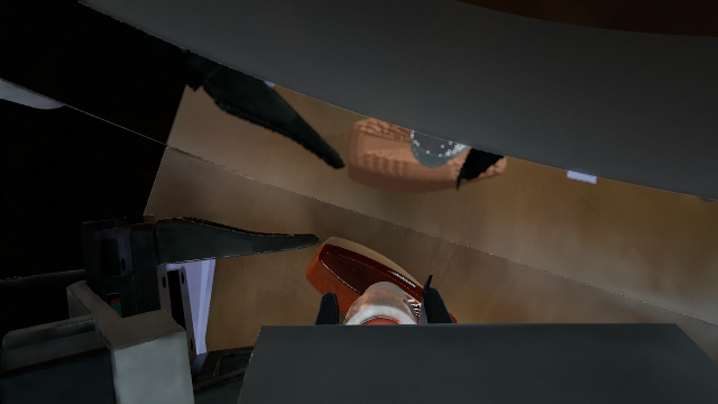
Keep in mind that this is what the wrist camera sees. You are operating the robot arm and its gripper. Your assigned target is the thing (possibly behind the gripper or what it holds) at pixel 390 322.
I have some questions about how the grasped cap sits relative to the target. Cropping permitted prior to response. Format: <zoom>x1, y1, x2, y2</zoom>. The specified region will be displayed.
<zoom>270, 244, 430, 404</zoom>
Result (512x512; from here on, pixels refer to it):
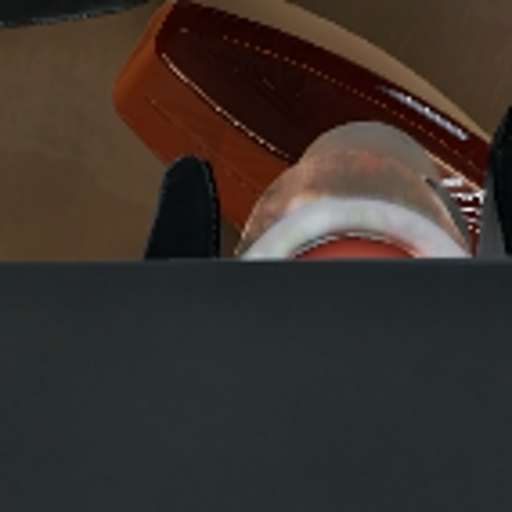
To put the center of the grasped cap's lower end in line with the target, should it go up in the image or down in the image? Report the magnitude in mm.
Up, 0.2 mm
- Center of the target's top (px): [387, 252]
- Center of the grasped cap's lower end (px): [350, 260]
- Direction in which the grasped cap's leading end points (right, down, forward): [0.03, 0.09, 1.00]
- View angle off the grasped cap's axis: 10°
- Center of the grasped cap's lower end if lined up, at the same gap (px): [389, 258]
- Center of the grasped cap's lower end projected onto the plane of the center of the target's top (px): [348, 254]
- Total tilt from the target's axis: 5°
